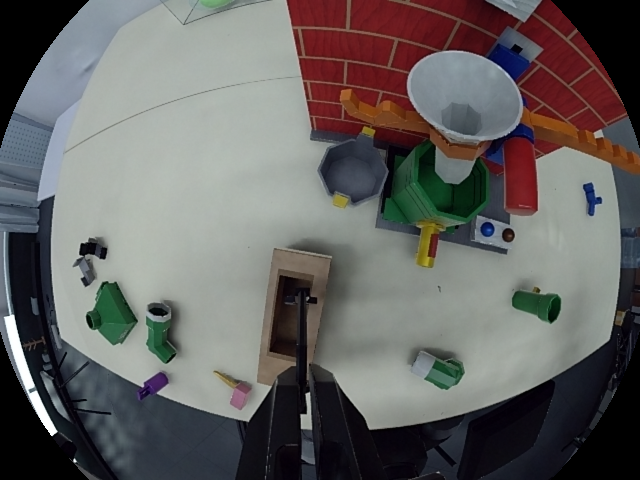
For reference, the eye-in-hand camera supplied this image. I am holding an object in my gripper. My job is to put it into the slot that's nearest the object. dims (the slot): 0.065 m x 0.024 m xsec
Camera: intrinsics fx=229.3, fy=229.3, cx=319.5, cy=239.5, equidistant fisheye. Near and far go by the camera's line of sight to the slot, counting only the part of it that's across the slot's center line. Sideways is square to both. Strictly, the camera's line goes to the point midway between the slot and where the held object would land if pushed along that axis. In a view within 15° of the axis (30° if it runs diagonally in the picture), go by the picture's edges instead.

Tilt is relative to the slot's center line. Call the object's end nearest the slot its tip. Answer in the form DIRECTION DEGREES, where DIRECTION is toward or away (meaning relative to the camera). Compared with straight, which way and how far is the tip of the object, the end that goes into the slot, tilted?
away 20.7
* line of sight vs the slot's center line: 21.0°
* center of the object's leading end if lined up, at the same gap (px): (283,327)
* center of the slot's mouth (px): (288,318)
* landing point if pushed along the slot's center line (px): (303,332)
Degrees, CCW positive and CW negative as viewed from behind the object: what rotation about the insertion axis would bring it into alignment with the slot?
-8.3°
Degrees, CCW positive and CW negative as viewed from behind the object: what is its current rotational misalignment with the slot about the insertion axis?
8.3°
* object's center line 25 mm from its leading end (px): (299,346)
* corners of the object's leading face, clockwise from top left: (292,298), (309,299), (307,385), (290,384)
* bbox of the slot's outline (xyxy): [269, 274, 311, 358]
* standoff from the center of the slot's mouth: 19.6 mm
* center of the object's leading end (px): (299,342)
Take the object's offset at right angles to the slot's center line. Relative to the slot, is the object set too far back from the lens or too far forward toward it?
Too far back from the lens, 5.7 mm.
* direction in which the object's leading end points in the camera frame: [-0.09, 0.35, 0.93]
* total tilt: 20.7°
